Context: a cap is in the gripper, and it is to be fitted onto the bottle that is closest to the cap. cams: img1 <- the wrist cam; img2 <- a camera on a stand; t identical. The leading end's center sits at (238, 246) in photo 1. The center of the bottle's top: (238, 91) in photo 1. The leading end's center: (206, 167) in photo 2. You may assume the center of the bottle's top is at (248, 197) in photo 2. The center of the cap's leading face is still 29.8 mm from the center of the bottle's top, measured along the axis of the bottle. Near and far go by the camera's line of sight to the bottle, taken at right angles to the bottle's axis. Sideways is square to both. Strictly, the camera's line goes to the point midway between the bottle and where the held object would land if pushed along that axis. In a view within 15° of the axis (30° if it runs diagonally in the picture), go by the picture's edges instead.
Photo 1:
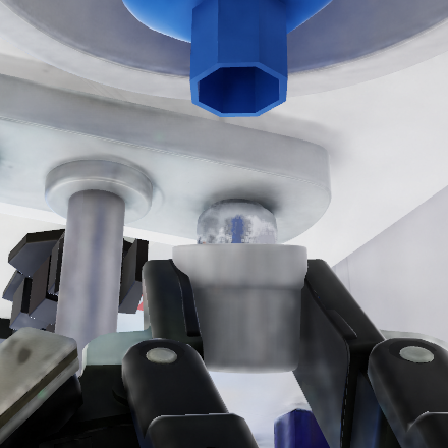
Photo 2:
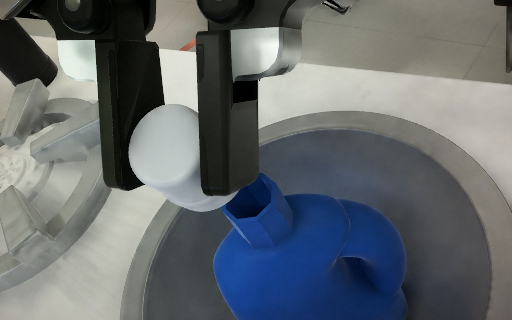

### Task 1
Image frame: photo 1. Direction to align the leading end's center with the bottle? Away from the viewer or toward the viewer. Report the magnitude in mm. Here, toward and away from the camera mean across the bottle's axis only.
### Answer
9.3 mm toward
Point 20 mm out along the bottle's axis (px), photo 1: (238, 178)
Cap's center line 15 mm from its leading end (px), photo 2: (180, 152)
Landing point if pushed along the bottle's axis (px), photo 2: (245, 221)
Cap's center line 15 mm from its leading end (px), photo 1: (239, 325)
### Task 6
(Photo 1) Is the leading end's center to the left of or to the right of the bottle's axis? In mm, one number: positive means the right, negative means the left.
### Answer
-0.1
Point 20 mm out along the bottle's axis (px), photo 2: (224, 161)
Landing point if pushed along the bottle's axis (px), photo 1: (238, 117)
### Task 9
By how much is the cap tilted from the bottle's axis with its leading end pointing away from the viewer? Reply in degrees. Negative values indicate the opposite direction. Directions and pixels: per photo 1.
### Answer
-22
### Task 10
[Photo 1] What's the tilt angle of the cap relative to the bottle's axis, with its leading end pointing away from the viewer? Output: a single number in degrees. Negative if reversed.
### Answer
-22
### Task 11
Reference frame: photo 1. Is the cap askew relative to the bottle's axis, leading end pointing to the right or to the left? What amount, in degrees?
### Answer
0°
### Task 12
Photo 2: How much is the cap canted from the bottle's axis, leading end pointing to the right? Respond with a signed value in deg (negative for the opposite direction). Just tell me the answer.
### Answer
12
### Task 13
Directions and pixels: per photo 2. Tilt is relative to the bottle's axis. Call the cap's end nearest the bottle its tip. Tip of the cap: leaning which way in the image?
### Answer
Right
